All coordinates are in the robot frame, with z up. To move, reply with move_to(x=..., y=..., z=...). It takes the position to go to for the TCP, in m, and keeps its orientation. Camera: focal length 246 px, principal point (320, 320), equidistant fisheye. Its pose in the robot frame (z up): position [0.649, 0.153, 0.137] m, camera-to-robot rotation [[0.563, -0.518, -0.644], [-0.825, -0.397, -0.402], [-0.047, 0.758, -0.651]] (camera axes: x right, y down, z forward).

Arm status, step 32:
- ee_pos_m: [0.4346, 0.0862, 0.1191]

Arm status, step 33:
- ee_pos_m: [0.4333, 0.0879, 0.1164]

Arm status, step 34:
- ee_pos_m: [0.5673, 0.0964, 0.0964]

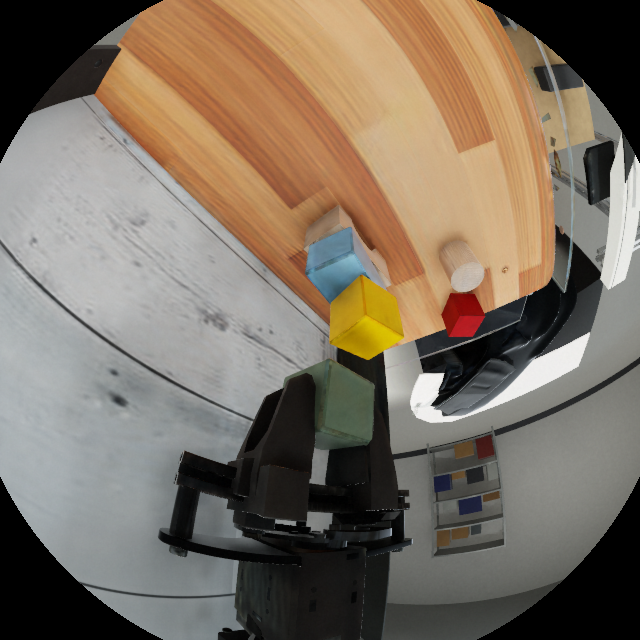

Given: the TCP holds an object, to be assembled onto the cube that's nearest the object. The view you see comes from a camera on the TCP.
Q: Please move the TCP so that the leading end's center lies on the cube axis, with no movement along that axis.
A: move_to(x=0.5776, y=0.0809, z=0.0964)
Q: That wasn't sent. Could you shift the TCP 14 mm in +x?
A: move_to(x=0.5813, y=0.0964, z=0.0964)
